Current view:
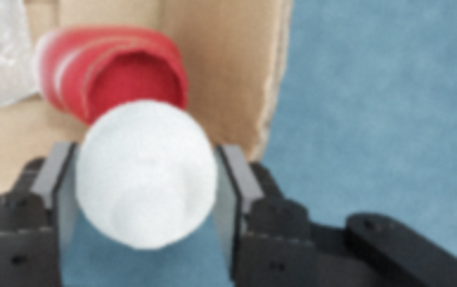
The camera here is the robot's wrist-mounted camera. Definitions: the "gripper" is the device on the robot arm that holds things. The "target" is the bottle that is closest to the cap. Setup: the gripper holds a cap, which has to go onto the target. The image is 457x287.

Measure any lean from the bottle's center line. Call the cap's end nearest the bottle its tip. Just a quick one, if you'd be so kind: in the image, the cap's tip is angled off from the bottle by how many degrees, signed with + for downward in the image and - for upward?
-4.2°
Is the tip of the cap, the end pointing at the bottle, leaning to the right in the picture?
Yes
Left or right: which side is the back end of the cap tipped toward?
Left
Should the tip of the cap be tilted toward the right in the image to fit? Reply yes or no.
no
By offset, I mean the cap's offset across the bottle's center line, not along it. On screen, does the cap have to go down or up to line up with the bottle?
Up
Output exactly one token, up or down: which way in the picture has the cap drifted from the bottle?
down
